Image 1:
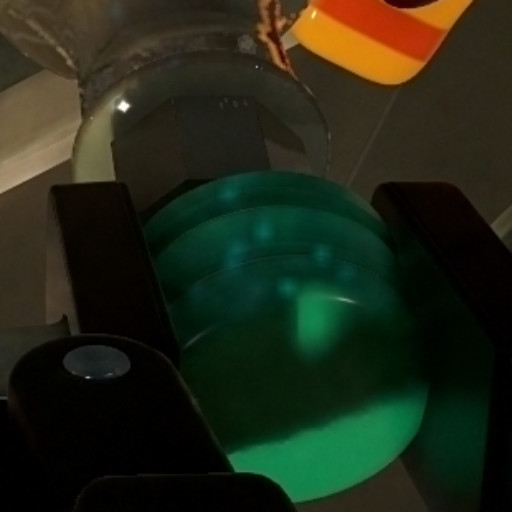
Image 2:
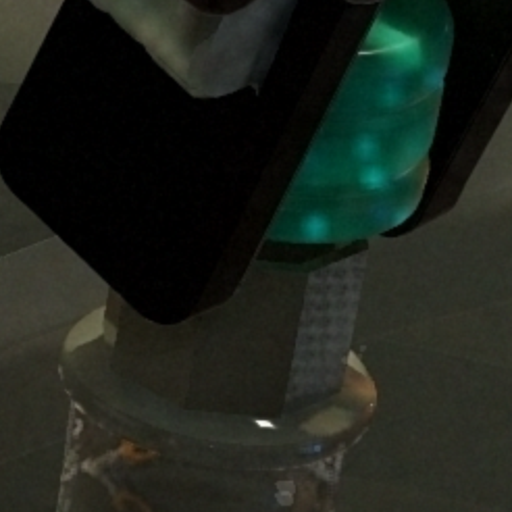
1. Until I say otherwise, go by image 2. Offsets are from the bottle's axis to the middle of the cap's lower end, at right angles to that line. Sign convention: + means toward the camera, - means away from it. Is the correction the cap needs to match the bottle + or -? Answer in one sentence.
The correction is -.
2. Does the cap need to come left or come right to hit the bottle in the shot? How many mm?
Left, 0.8 mm
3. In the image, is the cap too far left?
No
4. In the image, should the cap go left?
Yes
